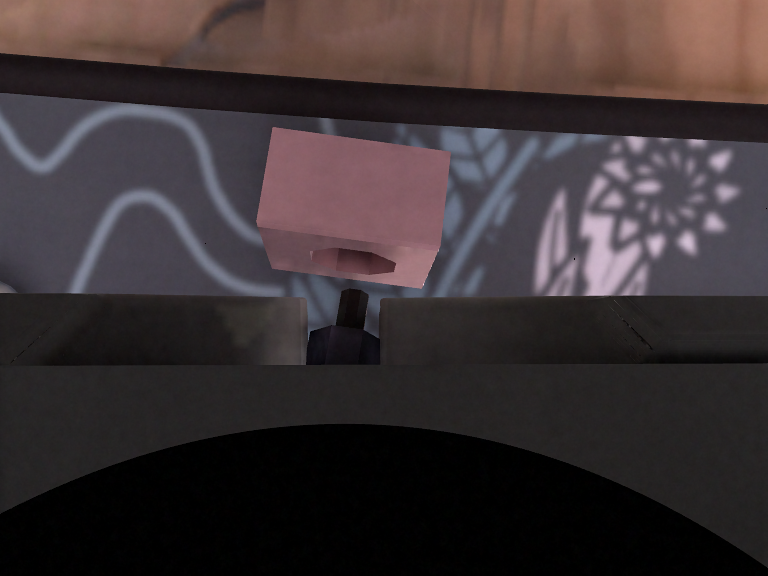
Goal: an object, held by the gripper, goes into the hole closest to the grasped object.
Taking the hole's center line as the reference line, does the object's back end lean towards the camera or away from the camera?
towards
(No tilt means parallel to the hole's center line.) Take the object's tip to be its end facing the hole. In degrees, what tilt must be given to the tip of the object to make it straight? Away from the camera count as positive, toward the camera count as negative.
-14°
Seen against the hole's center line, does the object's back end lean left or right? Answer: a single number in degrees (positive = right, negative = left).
-2
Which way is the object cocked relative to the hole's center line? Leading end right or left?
right
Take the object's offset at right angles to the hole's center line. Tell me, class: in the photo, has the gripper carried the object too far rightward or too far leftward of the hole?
It has carried it too far rightward.
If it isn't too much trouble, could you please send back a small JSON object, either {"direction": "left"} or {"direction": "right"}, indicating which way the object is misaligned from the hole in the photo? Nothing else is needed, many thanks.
{"direction": "right"}
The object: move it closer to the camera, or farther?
Closer
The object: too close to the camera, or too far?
Too far
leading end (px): (355, 295)
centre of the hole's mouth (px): (352, 261)
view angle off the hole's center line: 75°
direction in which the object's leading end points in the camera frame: [0.13, -0.87, 0.47]
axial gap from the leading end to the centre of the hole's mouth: 3 mm
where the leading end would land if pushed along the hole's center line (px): (358, 274)
